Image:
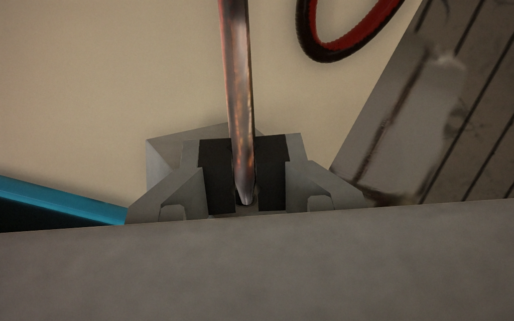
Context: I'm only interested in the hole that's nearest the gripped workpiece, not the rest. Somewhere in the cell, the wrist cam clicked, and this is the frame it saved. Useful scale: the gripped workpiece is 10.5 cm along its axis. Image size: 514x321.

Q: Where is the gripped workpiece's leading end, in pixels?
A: (247, 201)

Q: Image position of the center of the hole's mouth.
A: (241, 197)

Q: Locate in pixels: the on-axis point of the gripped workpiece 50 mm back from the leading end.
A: (235, 52)

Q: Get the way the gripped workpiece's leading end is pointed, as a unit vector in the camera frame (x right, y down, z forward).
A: [0.05, 0.88, 0.47]

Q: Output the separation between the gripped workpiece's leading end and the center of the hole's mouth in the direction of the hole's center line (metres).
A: 0.005 m

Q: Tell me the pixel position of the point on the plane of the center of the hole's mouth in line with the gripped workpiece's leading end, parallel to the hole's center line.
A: (245, 214)

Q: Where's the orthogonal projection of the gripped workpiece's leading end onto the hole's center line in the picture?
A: (243, 184)

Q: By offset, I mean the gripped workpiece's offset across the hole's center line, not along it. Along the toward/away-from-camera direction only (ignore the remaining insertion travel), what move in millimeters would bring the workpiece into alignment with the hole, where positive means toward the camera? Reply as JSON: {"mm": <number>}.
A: {"mm": -9}

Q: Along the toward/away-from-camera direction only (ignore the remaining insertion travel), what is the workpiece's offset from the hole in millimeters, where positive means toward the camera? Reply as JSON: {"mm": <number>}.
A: {"mm": 9}

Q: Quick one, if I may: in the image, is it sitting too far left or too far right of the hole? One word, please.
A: right

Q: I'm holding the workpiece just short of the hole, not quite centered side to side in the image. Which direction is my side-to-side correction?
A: Leftward.

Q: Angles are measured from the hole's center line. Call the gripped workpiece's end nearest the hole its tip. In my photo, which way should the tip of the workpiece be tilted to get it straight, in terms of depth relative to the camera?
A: Away from the camera

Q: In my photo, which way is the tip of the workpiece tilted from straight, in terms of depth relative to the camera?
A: Toward the camera

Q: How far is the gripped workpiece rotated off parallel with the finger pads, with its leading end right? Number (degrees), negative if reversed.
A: 0
